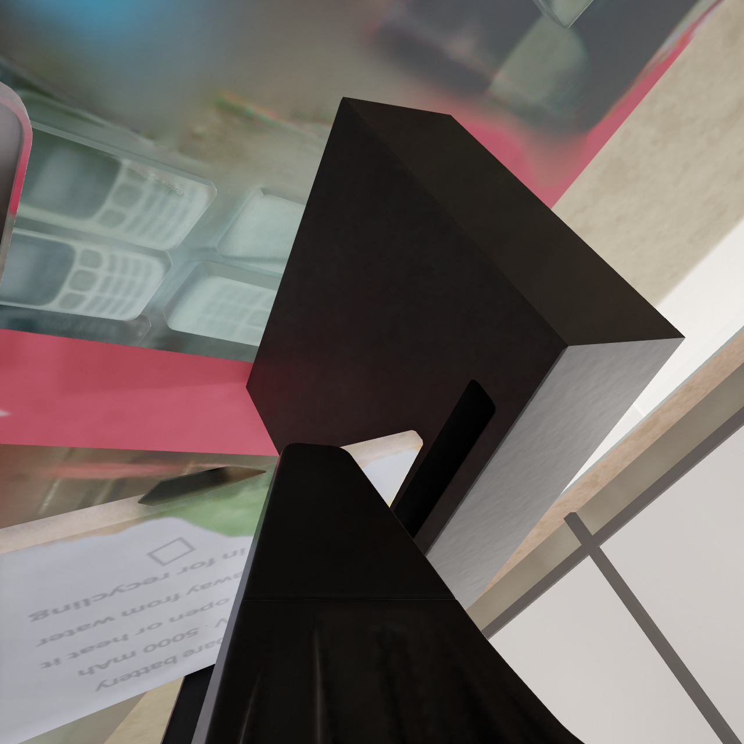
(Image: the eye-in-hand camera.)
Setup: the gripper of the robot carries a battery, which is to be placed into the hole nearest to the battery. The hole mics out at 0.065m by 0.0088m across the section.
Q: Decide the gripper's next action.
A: Tilt the battery's rear end 4° toward the top of the picture, pivoting on its leading end. Move the battery 5 mm toward the top of the picture and 2 mm toward the viewer. Then guide it straight in.
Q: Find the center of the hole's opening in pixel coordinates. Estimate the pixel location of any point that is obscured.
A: (420, 496)
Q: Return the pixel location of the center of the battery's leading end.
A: (369, 533)
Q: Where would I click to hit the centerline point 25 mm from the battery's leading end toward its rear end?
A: (264, 567)
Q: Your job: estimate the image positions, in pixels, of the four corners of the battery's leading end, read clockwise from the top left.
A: (414, 430), (427, 447), (333, 616), (324, 600)
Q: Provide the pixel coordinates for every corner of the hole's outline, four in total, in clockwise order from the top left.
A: (473, 375), (497, 407), (378, 593), (362, 563)
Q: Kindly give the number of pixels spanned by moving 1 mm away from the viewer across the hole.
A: 2.7
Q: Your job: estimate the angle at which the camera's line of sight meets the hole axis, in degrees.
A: 54°
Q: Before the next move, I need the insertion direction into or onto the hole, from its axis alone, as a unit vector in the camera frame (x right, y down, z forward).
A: [0.83, -0.07, 0.56]
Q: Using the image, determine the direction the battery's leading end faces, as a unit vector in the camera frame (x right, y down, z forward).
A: [0.79, -0.13, 0.59]
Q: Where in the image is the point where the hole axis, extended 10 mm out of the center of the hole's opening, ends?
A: (383, 504)
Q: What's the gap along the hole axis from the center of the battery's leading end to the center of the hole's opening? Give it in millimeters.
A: 13 mm
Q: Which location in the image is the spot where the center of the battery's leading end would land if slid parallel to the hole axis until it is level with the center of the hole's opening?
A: (420, 521)
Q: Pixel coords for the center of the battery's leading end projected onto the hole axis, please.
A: (369, 507)
